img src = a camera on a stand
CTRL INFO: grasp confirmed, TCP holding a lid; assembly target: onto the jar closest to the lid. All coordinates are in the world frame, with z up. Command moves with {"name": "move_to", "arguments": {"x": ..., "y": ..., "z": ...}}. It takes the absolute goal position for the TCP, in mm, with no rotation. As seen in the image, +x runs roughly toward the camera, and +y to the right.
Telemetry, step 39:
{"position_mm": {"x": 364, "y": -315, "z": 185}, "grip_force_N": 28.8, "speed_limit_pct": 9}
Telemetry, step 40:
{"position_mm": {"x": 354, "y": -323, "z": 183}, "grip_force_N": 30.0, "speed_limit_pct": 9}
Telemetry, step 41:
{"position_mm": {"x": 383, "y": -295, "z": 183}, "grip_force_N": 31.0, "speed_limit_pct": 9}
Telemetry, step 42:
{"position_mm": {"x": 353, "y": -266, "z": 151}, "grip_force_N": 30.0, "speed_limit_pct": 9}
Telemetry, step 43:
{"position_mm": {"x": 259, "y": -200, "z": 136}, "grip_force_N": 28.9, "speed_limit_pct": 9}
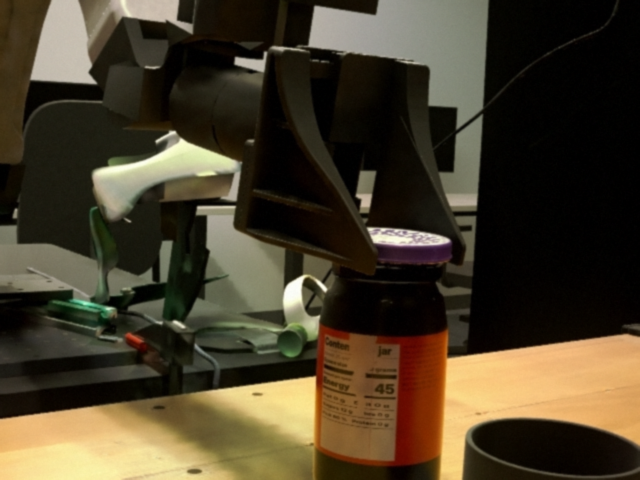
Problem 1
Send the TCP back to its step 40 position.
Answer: {"name": "move_to", "arguments": {"x": 354, "y": -323, "z": 183}}

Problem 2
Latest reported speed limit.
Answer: 9%
